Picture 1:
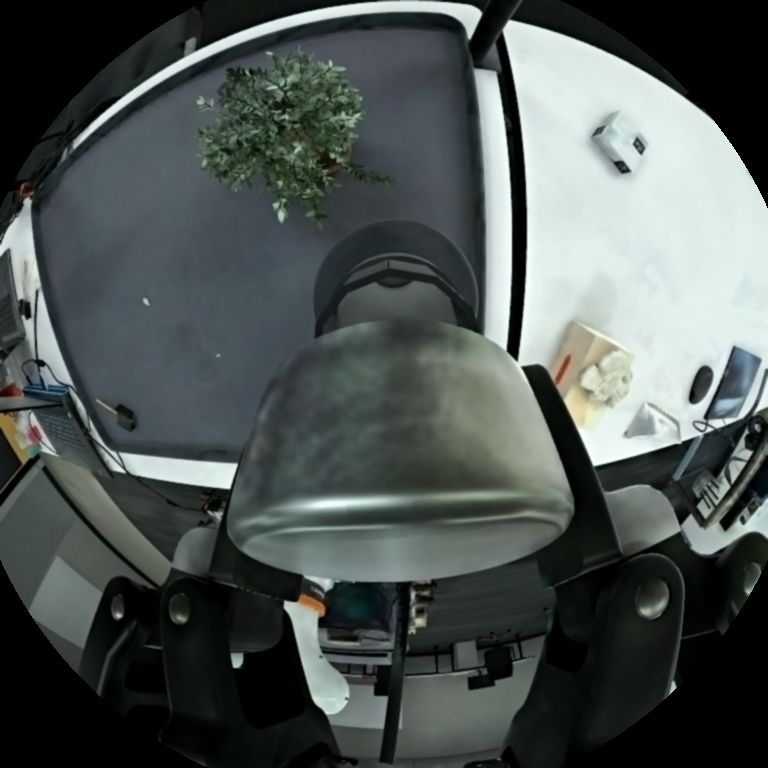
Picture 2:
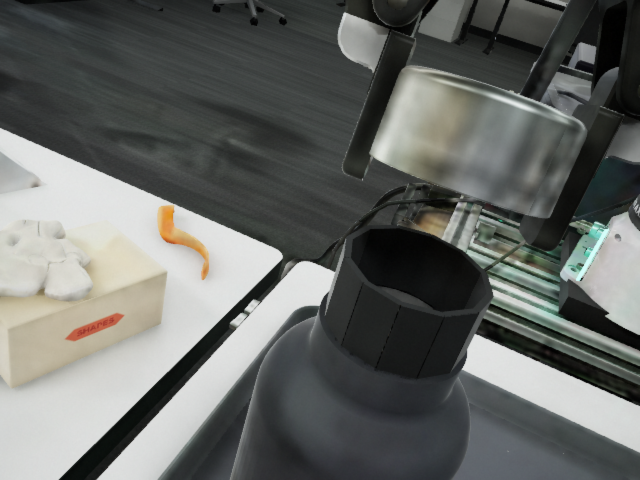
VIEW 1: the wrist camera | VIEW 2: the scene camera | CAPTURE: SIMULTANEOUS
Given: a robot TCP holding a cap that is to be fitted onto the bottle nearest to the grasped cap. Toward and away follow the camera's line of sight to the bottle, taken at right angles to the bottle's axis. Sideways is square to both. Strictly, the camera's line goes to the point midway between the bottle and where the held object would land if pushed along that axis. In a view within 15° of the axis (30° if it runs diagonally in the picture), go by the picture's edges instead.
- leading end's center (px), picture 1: (397, 434)
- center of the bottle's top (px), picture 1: (397, 356)
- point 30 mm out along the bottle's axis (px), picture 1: (401, 432)
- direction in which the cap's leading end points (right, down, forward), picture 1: [-0.02, -0.71, 0.70]
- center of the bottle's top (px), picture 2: (418, 265)
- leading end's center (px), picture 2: (455, 183)
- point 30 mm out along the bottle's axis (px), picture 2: (456, 170)
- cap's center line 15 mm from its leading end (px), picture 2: (477, 128)
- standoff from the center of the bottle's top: 25.2 mm
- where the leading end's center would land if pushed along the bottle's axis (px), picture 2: (424, 260)
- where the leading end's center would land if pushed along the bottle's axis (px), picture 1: (395, 371)

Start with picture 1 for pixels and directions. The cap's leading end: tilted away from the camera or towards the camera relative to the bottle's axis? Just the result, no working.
towards

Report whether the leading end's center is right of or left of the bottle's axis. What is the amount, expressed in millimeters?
0.7 mm left

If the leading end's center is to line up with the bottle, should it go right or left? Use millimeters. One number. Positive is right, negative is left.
0.7

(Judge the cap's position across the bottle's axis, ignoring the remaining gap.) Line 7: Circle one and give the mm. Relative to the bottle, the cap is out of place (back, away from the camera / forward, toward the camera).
Back, away from the camera, 4.2 mm
